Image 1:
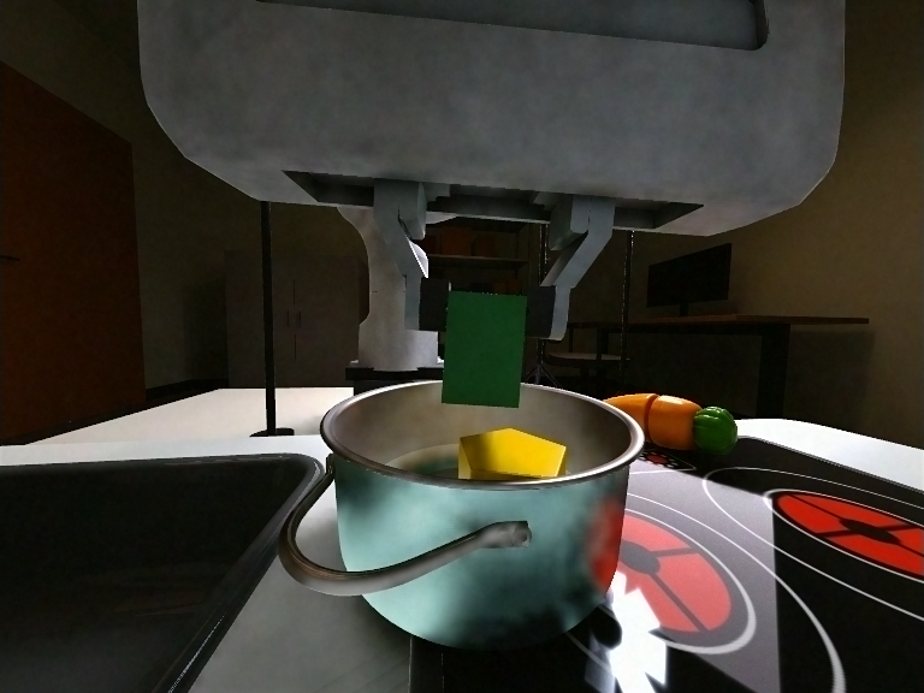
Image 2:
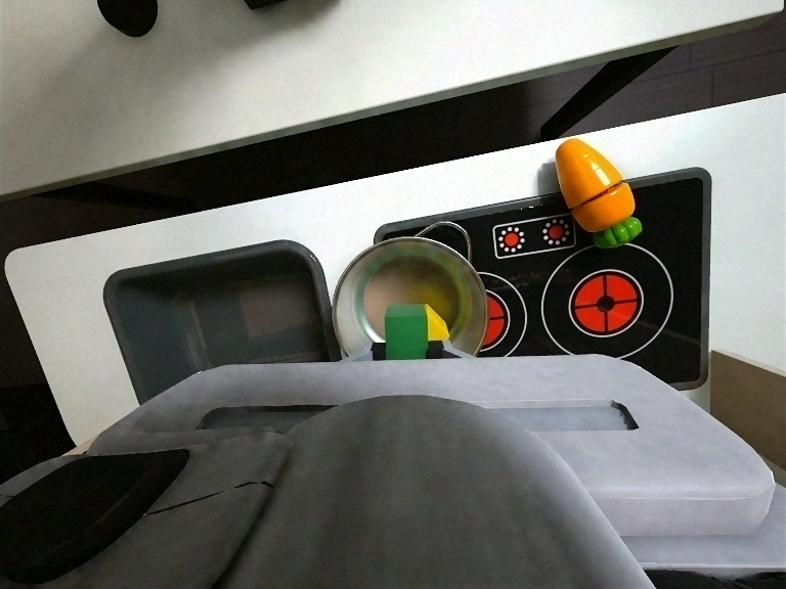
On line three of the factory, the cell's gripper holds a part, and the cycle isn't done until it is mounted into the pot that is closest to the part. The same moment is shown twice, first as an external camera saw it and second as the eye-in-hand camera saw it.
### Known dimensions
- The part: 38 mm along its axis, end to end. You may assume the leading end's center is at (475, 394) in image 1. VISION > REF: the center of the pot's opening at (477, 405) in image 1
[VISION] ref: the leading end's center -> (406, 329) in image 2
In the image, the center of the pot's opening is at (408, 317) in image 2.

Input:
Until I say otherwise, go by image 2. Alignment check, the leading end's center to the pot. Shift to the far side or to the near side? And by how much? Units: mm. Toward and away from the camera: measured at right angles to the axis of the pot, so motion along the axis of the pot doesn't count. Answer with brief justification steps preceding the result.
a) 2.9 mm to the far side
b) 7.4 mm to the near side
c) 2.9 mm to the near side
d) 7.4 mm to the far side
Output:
Image 2: leading end at (406, 329), pot at (408, 317)
Image 1: leading end at (475, 394), pot at (477, 405)
Let g be the gap along the axis, d the offset away from image 2's camera, and s the offset to the right in image 2
s ≈ 0.2 mm
In image 2 it looks 8.9 mm out along the axis: 0.27 g + 0.96 d = 8.9
In image 1 it looks 4.4 mm out along the axis: 0.96 g - 0.27 d - 0.03 s = 4.4
Solving: g = 6.7 mm, d = 7.4 mm
Final answer: b

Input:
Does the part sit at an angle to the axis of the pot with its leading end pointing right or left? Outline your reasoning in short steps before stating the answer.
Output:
Leading end at (406, 329)
30 mm back along its center line: (407, 341)
If it were straight, that would be at (404, 343)
The difference has a component of 2.2 px right
At about 1.56 px/mm, that's 2.2 / 1.56 = 1.4 mm
Its rear end leans asin(1.4 / 30) = 3° that way, so its leading end points left
Final answer: Left
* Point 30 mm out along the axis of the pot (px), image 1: (478, 335)
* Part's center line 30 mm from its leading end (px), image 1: (481, 319)
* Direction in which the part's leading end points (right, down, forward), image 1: [-0.07, 1.00, 0.03]
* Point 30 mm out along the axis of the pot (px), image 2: (406, 329)
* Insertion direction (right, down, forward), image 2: [0.10, -0.18, 0.98]
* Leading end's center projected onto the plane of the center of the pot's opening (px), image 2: (407, 326)
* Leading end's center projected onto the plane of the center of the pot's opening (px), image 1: (475, 410)

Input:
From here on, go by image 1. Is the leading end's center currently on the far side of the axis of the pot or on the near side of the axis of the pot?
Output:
Near side
